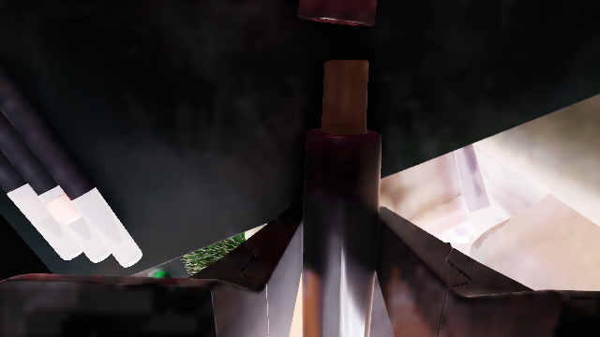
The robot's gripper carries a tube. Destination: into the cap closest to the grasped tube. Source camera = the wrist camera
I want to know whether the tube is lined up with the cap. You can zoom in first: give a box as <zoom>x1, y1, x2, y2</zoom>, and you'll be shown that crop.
<zoom>220, 0, 430, 210</zoom>
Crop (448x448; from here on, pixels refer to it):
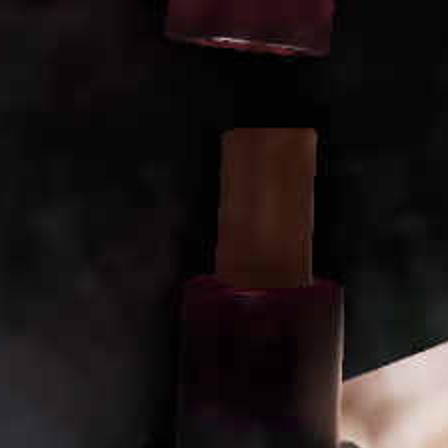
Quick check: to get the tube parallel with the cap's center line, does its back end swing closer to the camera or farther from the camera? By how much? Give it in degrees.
5 degrees farther
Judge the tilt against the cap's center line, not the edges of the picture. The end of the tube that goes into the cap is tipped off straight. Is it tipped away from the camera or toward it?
away
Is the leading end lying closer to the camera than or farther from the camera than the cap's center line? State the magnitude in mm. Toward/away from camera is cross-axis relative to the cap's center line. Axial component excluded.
Unclear from this view: probably between 0.0 mm and 13.0 mm farther. A closer look or another angle would help.
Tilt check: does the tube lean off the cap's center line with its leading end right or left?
Left
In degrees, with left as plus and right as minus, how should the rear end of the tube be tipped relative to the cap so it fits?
+7°
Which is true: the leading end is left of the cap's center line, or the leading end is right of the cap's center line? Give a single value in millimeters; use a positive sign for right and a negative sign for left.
4.3
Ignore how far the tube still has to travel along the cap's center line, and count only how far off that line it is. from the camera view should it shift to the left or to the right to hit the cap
to the left
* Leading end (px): (269, 129)
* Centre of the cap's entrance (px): (245, 46)
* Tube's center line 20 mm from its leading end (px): (263, 287)
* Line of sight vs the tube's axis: 87 degrees
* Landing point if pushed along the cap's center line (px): (281, 52)
